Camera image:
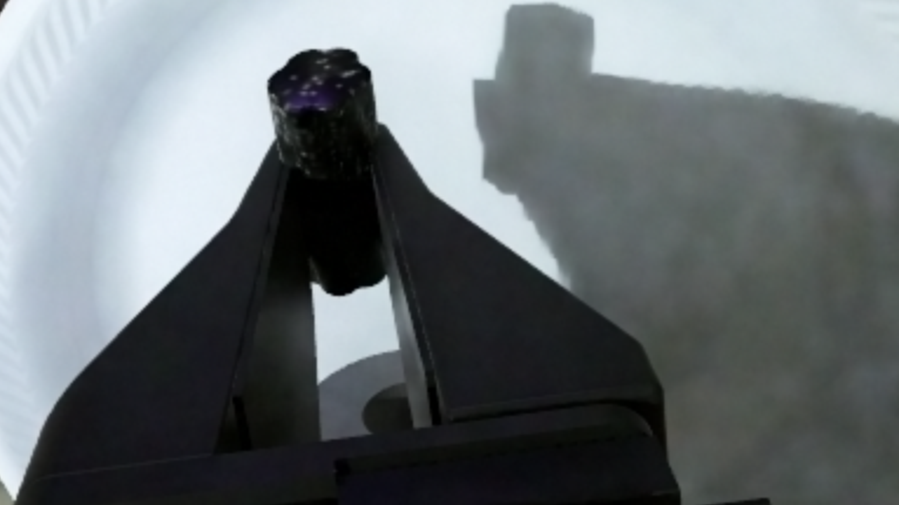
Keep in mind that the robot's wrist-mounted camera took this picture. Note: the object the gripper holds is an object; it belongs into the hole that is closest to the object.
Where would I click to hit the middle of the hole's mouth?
(408, 409)

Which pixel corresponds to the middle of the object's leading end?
(349, 261)

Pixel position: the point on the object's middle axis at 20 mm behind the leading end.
(333, 169)

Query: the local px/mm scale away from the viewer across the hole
3.4

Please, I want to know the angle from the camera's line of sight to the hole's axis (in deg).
56

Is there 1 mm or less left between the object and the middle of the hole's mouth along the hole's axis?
No

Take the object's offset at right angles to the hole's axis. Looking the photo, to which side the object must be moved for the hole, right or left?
Right

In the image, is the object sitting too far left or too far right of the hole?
Left

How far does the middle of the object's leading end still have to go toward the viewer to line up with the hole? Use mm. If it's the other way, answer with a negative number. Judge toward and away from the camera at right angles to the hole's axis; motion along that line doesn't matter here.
-2.5

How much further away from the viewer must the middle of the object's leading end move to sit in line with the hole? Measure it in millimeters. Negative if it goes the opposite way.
+2.5

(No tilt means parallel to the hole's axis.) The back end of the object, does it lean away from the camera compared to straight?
No
